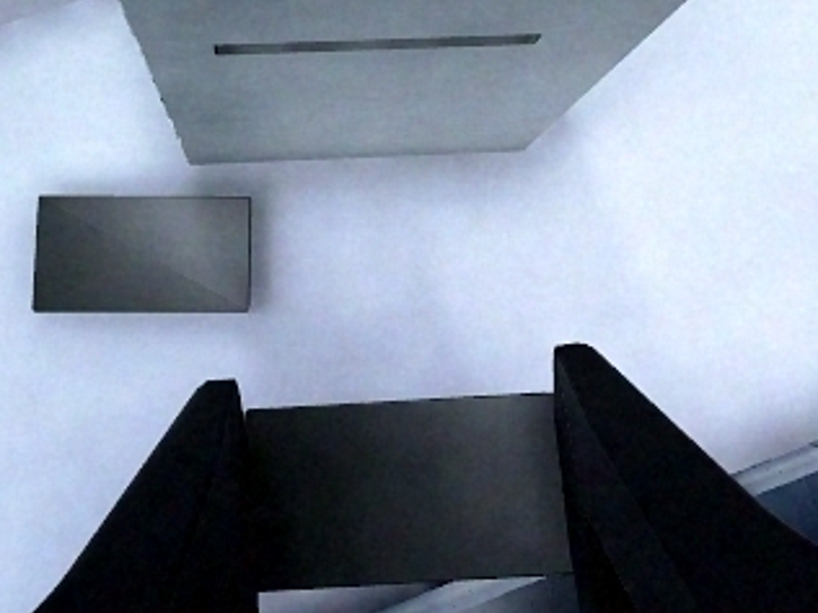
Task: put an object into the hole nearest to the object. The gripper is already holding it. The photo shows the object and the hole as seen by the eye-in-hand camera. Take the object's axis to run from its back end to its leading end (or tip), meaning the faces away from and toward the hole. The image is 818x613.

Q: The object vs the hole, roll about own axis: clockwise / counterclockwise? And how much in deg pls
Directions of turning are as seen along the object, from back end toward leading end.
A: Counterclockwise, 5.4°
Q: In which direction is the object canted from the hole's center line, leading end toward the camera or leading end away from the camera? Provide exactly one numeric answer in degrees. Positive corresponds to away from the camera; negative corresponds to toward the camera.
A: +0.8
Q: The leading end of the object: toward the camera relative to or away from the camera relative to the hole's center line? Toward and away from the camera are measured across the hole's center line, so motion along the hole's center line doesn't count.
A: Away
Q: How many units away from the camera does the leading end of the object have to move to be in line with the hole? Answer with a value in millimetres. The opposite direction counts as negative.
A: -6.2
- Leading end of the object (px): (402, 400)
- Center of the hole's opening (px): (378, 44)
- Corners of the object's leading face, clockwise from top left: (243, 409), (247, 408), (558, 391), (561, 391)
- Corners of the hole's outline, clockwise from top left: (212, 45), (543, 33), (535, 44), (214, 55)
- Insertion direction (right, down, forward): [-0.05, -0.97, 0.22]
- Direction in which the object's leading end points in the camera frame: [-0.06, -0.97, 0.24]
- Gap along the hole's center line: 31.1 mm
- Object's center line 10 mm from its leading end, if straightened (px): (409, 518)
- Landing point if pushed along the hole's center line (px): (383, 60)
